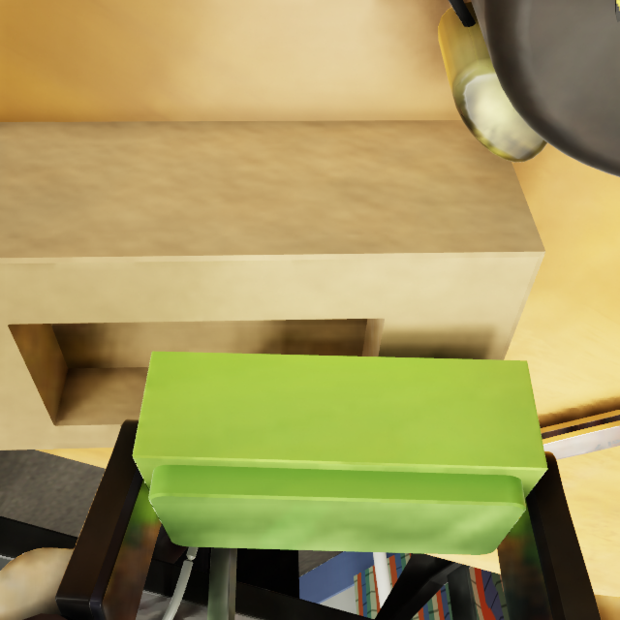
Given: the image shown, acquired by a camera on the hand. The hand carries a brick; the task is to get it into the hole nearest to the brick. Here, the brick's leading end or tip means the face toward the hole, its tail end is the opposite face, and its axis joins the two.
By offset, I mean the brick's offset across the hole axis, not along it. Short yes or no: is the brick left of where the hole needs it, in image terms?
No

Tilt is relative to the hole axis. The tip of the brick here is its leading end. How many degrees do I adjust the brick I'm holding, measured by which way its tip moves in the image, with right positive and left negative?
-4°

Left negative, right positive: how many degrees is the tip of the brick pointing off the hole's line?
4°

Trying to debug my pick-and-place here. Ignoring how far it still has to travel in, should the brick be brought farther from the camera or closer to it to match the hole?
Closer

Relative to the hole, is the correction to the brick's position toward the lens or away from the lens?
Toward the lens

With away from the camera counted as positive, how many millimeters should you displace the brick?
-0.8 mm

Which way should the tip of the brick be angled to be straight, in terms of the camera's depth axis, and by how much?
Away from the camera, 6°

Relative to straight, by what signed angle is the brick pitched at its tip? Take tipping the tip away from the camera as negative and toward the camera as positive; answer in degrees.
+6°

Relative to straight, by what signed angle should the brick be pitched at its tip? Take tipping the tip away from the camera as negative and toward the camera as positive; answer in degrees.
-6°
